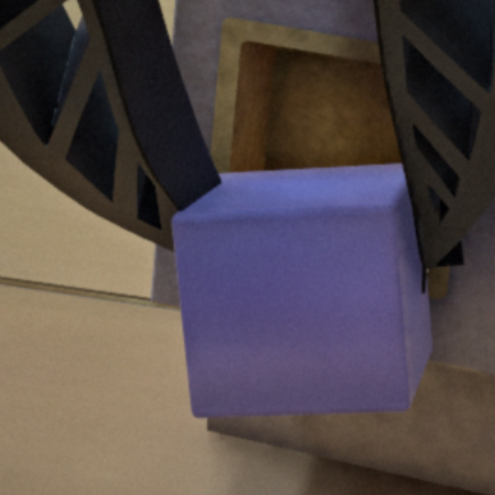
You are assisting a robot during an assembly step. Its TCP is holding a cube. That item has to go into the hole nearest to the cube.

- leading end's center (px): (324, 262)
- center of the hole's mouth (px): (334, 158)
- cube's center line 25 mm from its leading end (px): (294, 307)
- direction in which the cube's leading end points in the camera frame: [0.18, -0.24, 0.96]
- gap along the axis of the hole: 5 mm
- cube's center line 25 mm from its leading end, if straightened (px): (269, 315)
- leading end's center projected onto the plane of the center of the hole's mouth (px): (334, 252)
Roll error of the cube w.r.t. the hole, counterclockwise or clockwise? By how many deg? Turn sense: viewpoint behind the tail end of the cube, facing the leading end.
counterclockwise, 12.0°
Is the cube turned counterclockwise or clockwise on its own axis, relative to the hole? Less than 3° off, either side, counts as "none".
counterclockwise
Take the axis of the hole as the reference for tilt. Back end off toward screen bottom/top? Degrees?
Toward screen top, 3.3°
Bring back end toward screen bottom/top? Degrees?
Toward screen bottom, 3.3°
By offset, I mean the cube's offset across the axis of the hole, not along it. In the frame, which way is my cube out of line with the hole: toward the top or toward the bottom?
bottom
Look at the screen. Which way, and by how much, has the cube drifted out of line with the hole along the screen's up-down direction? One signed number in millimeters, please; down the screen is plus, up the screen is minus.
+14 mm
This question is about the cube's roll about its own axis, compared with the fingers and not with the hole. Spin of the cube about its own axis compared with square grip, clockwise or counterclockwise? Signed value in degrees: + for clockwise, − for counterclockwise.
1.3
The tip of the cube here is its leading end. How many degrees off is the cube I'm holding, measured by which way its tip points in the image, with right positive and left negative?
-7.9°
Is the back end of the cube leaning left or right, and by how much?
Right, 7.9°
